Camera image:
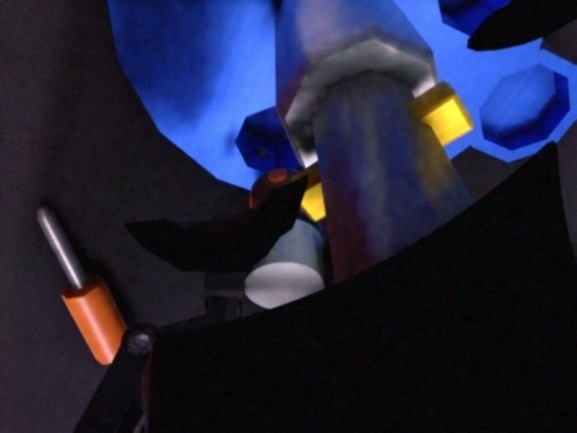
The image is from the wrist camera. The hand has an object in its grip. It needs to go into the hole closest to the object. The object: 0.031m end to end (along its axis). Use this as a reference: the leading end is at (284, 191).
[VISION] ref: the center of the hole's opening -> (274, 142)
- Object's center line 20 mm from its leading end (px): (284, 250)
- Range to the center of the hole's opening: 13.4 cm
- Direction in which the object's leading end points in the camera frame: [0.00, -0.72, 0.69]
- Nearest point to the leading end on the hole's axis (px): (274, 152)
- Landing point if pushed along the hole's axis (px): (284, 180)
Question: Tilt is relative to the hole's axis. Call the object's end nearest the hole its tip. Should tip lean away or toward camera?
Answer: away
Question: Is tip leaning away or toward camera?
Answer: toward
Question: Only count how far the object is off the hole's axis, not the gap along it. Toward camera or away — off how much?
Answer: 11.5 mm away from the camera.
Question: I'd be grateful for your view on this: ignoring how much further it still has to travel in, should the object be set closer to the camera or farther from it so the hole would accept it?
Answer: closer
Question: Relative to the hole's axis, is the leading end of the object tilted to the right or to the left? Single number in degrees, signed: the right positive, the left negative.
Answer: 2
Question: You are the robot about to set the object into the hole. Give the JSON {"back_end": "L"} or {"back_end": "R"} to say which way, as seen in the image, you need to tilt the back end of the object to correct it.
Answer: {"back_end": "R"}
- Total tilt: 11 deg
